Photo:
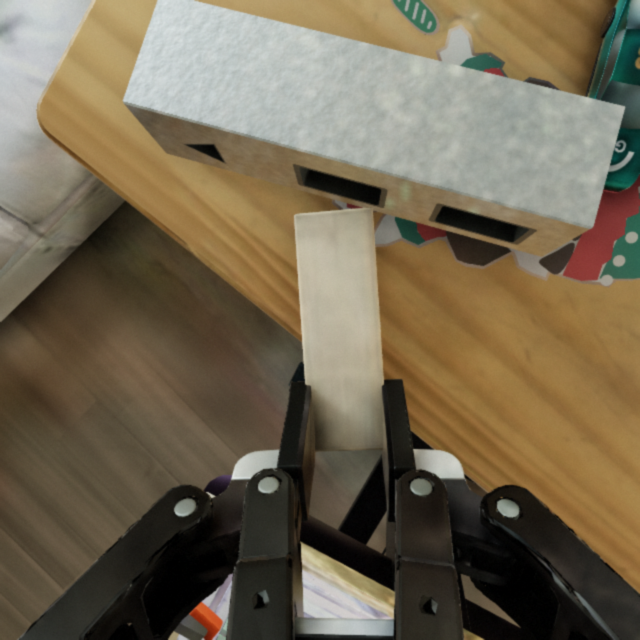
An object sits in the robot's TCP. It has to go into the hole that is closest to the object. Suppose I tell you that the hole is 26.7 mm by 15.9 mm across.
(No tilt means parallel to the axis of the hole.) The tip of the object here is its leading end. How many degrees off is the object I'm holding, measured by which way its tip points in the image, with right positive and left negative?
-20.9°

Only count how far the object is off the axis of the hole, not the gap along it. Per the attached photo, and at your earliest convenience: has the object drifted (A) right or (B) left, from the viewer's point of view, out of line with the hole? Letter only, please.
A

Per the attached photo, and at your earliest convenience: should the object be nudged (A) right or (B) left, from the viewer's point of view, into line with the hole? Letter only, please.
B

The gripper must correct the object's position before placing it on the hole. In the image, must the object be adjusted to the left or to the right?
To the left

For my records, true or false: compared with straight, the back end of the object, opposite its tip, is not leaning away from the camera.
False
